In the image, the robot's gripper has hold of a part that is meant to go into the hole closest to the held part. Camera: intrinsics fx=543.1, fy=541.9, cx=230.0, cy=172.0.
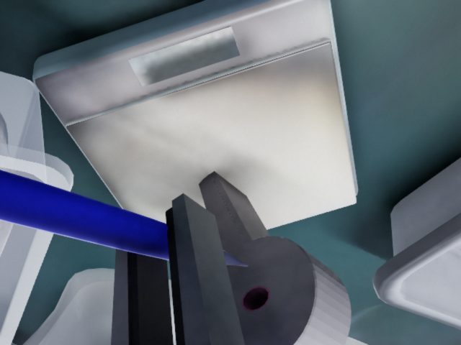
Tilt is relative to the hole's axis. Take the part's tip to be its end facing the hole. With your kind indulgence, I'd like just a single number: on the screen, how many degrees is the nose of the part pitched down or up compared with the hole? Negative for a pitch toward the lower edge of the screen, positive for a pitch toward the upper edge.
+9°
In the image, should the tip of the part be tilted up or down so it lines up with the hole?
down
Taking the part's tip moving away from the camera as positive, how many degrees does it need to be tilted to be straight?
-11°
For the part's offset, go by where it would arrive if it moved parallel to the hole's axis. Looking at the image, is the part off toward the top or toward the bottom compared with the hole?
It's off toward the top of the image.
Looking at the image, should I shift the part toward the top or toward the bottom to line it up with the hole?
Shift it toward the bottom of the image.
